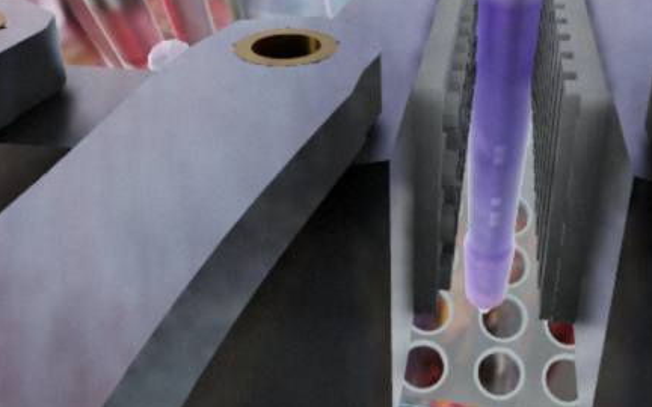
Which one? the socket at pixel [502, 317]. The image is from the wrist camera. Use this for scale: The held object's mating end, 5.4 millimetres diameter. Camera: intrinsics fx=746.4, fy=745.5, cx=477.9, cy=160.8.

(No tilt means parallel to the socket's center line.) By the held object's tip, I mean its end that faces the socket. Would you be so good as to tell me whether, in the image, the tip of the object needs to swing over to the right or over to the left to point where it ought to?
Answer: It needs to swing 4° over to the left.
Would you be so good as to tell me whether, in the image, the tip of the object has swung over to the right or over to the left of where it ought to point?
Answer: It has swung 4° over to the right.
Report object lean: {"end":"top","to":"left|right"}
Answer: {"end":"top","to":"left"}
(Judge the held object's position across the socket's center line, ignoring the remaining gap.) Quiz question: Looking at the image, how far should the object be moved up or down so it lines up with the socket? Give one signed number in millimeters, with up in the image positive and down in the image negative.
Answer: -1 mm
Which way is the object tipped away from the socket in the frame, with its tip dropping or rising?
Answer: dropping
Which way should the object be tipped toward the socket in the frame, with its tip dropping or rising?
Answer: rising
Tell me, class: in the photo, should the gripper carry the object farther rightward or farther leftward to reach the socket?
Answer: It should carry it farther rightward.
